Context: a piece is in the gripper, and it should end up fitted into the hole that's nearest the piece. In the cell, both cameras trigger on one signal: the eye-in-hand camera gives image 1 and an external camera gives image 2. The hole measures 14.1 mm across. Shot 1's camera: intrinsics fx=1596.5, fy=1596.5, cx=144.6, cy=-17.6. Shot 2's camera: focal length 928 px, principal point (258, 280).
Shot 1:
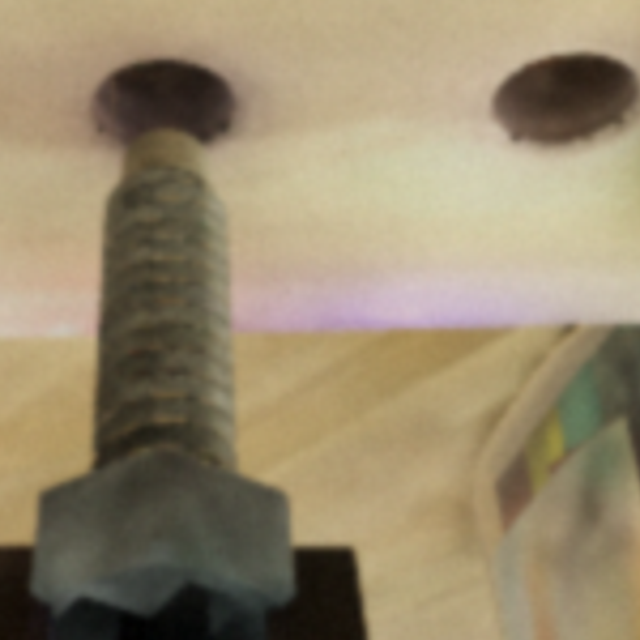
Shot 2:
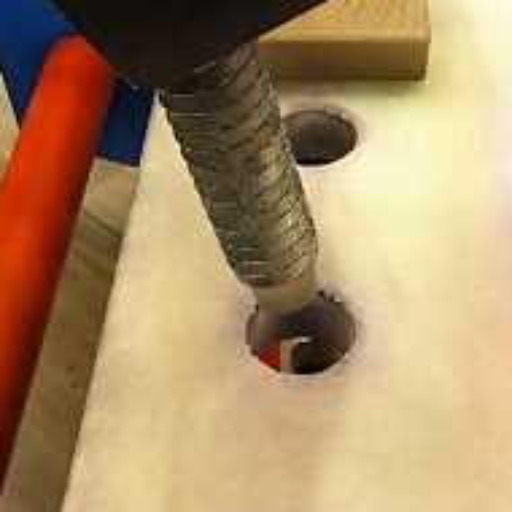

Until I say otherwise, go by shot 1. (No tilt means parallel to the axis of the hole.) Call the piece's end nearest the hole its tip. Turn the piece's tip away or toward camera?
toward
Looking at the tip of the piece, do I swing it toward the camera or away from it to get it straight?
Toward
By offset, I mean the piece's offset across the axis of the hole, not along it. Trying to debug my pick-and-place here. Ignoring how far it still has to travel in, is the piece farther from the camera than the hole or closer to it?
Closer
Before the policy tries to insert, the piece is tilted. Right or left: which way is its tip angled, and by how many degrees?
Right, 2 degrees
